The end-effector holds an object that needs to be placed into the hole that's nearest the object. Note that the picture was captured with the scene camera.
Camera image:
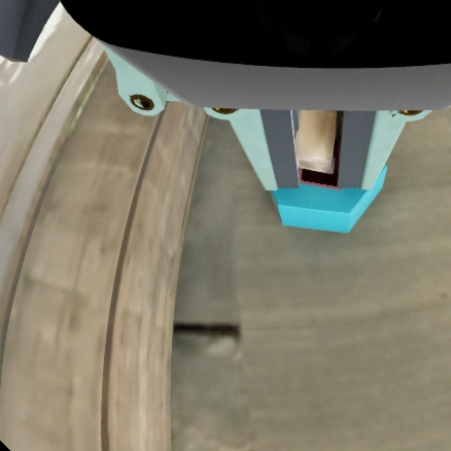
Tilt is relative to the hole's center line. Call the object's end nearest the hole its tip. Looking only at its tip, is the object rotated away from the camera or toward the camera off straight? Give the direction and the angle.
Away from the camera, 12°

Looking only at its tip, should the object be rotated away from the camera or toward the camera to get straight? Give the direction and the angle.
Toward the camera, 12°

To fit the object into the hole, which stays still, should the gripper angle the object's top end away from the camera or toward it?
Angle the top end 12 degrees away from the camera.

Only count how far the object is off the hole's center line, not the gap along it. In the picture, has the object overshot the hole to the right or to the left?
It has overshot to the left.

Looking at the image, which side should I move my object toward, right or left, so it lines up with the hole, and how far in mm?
Right, 1.7 mm

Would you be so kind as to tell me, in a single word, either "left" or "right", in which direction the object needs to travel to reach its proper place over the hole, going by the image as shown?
right

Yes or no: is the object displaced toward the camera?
No

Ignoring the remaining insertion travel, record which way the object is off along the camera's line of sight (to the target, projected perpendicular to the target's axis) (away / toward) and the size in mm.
Away, 4.0 mm
